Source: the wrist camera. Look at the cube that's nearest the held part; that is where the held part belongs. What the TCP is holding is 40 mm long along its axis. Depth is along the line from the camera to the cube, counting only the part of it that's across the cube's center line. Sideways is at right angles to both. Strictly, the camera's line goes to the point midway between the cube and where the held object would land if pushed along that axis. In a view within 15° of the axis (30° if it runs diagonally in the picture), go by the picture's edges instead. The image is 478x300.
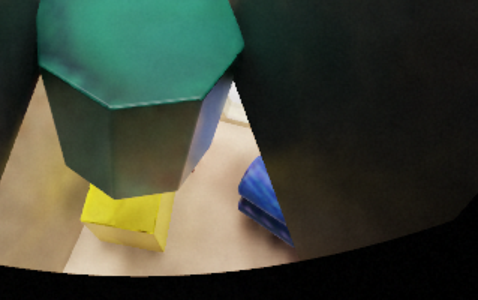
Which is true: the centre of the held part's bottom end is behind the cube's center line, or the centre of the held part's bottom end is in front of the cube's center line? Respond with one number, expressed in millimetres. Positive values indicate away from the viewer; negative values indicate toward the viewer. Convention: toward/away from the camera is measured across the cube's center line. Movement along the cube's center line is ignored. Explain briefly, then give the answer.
Leading end at (134, 130), cube at (124, 190)
Gap along the axis ≈ 59.3 mm
Pushed straight on, it lands at (165, 205)
Its miss has a component of 33.2 px toward the viewer
Scale that way ≈ 2.46 px/mm
Offset = 33.2 / 2.46 = 13.5 mm
Answer: -13.5
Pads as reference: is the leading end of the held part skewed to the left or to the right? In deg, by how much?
0°
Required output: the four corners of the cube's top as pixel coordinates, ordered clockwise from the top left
(98, 151), (168, 160), (153, 234), (78, 221)
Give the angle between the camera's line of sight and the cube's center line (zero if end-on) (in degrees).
25°
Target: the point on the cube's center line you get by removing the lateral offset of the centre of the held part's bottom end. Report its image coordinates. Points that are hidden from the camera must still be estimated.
(78, 112)
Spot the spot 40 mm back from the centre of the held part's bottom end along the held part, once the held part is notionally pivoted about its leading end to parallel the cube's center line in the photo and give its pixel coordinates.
(92, 27)
